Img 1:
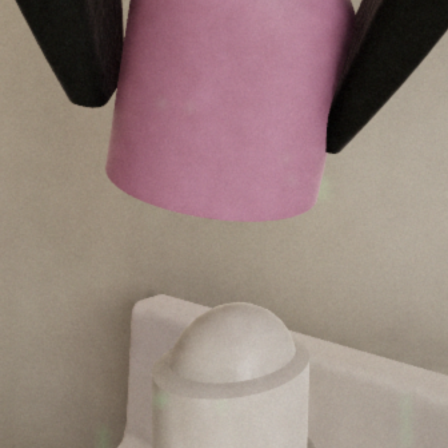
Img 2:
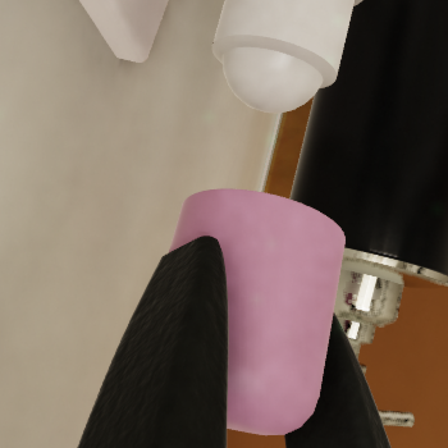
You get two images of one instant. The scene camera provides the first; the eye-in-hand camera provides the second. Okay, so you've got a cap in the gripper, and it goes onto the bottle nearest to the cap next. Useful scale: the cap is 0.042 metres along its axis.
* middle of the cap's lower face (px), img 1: (218, 180)
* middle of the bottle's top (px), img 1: (234, 306)
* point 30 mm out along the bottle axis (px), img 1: (236, 160)
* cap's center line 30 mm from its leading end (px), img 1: (249, 19)
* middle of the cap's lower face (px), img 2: (262, 225)
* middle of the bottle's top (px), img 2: (262, 109)
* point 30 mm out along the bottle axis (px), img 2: (230, 233)
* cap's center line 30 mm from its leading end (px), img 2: (231, 363)
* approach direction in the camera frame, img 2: [0.24, -0.95, 0.18]
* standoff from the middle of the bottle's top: 26.7 mm
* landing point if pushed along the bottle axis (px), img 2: (290, 112)
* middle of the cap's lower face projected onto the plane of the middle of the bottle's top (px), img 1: (217, 319)
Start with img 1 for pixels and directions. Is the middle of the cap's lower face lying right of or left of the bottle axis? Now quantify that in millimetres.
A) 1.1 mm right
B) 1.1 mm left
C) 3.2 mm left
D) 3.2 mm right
C
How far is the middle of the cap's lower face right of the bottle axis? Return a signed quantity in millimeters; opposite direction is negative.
-3.2
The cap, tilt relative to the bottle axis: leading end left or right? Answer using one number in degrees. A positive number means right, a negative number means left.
-9
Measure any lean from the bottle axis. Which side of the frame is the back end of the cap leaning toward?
Right
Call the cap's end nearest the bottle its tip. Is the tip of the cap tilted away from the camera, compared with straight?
Yes
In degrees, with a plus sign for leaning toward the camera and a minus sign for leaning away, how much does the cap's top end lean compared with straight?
+12°
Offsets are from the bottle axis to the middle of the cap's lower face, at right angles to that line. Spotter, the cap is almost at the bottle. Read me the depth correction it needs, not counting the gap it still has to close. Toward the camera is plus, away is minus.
-6.2 mm
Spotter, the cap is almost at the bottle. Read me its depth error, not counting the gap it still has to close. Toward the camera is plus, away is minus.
+6.2 mm
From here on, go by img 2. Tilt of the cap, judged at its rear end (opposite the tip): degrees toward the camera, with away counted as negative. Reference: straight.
15°
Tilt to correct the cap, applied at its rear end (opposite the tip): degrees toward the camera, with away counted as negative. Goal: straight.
-15°
